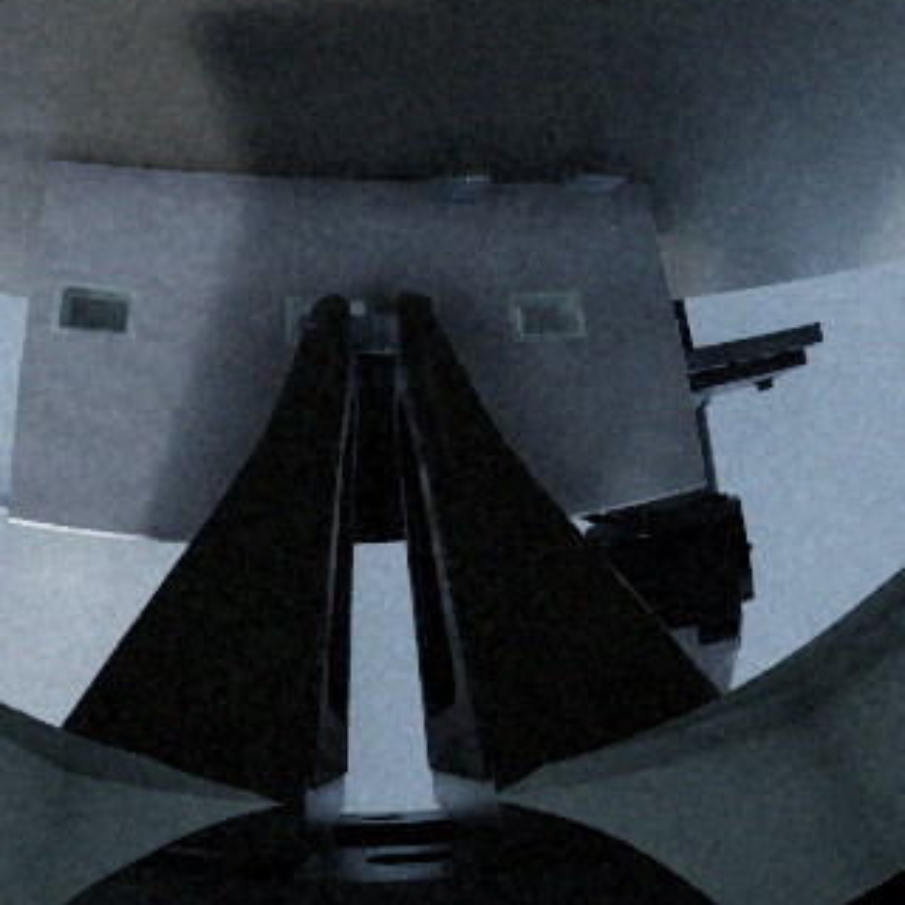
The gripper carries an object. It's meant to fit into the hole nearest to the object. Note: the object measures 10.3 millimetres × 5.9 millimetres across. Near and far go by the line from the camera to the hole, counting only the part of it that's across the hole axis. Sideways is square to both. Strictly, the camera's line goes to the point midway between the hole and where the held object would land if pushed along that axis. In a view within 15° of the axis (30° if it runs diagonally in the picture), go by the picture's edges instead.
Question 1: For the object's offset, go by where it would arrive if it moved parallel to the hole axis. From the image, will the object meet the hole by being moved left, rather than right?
Yes
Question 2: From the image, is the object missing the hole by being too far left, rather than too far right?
No
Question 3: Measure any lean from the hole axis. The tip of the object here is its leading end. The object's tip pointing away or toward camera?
away
